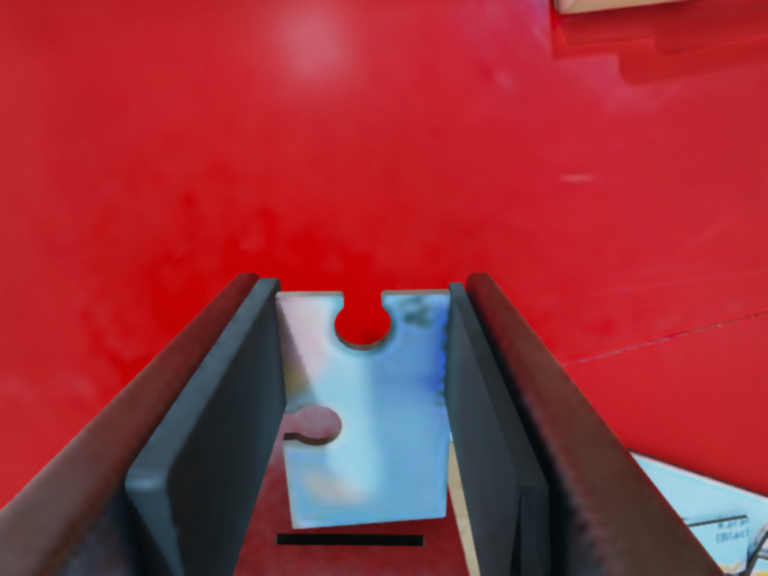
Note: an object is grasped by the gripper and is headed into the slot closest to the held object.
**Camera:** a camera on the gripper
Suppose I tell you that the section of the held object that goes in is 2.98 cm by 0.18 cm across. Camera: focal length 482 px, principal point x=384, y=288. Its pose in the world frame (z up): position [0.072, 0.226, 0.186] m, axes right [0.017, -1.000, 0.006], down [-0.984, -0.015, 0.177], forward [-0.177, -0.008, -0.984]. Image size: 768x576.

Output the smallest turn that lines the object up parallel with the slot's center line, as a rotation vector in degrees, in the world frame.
[0, 15, 0]

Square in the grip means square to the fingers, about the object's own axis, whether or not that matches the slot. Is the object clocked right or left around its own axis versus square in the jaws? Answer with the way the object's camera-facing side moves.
Right

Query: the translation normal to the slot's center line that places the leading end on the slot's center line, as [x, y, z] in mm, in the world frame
[0.0, 3.9, -6.1]

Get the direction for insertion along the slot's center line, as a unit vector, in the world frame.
[-1.00, 0.00, 0.00]

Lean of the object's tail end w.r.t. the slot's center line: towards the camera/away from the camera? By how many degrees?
Towards, 15°

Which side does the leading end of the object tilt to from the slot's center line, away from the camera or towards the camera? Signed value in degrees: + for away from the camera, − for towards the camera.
+15

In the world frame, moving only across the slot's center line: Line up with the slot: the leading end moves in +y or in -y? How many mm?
+y, 3.9 mm

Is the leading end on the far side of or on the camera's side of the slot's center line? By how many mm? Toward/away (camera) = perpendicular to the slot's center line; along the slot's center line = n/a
Camera's side, 6.2 mm

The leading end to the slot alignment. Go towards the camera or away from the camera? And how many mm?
Away, 6.2 mm

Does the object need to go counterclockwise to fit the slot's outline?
No

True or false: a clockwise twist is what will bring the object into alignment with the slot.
True

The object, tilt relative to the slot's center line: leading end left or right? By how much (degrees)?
Right, 1°
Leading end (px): x=368, y=522
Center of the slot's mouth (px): x=349, y=539
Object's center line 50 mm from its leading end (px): x=367, y=293
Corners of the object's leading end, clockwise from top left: x=293, y=521, x=440, y=515, x=442, y=522, x=292, y=529
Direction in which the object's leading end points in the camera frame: [-0.01, 0.90, 0.43]
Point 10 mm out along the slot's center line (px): x=350, y=496
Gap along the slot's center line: 8.6 mm
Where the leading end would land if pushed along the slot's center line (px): x=367, y=560
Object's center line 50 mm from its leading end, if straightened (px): x=371, y=269
